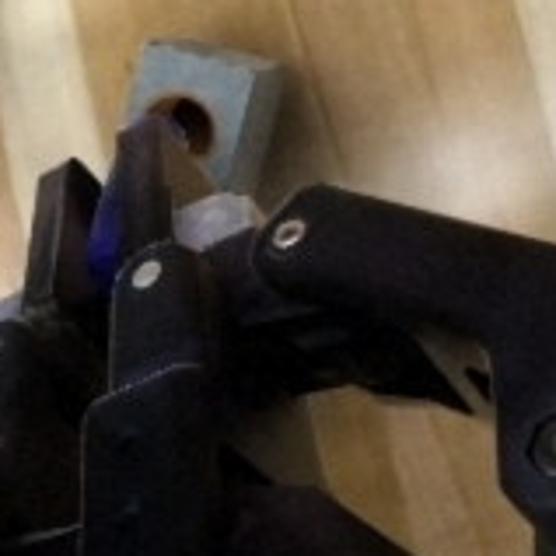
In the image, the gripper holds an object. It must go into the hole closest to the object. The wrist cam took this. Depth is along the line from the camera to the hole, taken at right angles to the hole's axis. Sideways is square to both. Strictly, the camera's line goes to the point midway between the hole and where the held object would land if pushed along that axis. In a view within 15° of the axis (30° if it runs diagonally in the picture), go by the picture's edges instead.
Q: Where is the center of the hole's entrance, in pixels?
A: x=176, y=131
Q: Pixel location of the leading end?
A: x=153, y=143
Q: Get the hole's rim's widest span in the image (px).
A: 73 px
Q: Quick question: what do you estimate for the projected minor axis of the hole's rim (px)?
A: 70 px
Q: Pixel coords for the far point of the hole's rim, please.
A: x=143, y=143
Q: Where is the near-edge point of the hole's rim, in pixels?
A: x=210, y=119
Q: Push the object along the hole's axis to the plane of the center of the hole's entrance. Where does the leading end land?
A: x=177, y=134
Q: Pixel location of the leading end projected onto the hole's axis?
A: x=152, y=140
